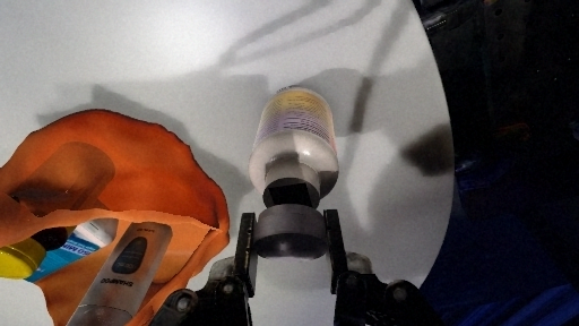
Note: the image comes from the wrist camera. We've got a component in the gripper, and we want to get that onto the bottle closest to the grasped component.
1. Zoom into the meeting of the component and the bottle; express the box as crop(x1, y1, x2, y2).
crop(220, 130, 350, 260)
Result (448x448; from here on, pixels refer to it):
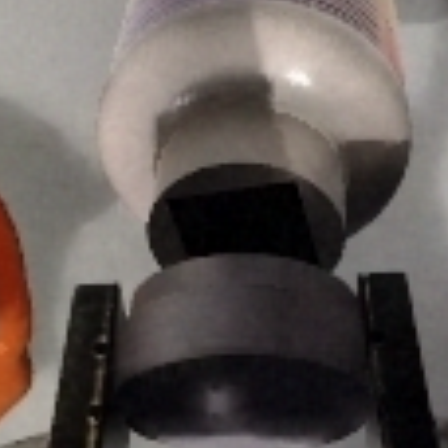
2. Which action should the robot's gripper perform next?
Swing the component's rear end 3° left and 14° closer to the camera, pivoting on its leading end. Shift the component 8.7 mm closer to the camera. Then slide it straight on.
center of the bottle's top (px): (245, 238)
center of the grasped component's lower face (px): (244, 311)
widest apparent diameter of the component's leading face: 228 px
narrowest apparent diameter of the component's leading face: 106 px
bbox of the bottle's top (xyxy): [147, 163, 344, 305]
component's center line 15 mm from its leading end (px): (243, 401)
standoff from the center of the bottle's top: 7.9 mm
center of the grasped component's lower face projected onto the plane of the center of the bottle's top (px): (246, 275)
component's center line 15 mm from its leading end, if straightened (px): (239, 388)
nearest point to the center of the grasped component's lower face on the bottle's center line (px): (242, 273)
